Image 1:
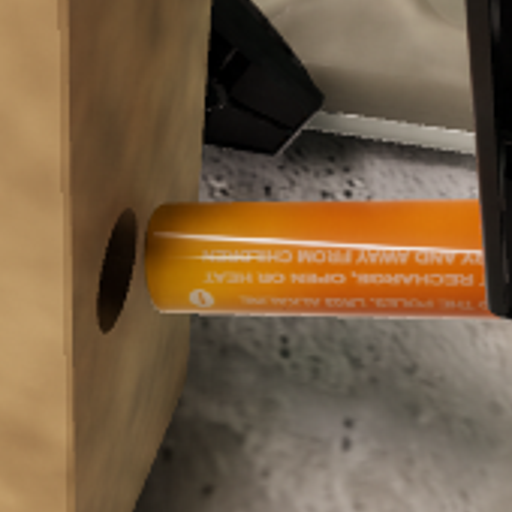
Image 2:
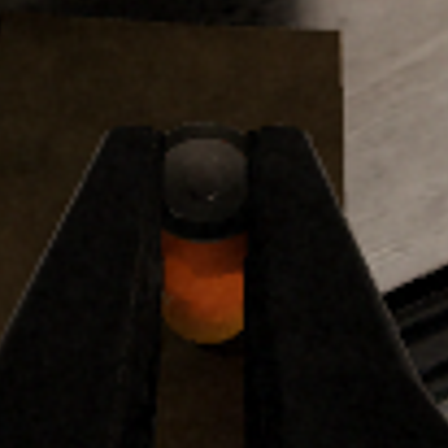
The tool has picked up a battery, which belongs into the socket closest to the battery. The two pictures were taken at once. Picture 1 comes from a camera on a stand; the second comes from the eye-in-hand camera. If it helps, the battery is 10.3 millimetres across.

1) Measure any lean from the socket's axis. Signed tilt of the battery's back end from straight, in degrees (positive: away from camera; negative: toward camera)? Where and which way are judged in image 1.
-8°

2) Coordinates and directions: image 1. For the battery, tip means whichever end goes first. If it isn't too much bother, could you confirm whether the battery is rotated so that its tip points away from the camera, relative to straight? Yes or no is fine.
Yes

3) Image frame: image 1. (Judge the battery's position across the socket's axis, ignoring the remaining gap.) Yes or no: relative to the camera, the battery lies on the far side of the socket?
Yes

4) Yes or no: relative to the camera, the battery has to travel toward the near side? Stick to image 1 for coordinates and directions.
Yes

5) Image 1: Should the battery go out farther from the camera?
No

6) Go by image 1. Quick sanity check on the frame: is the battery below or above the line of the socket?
Above

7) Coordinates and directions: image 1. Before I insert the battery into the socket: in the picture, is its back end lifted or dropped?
Lifted
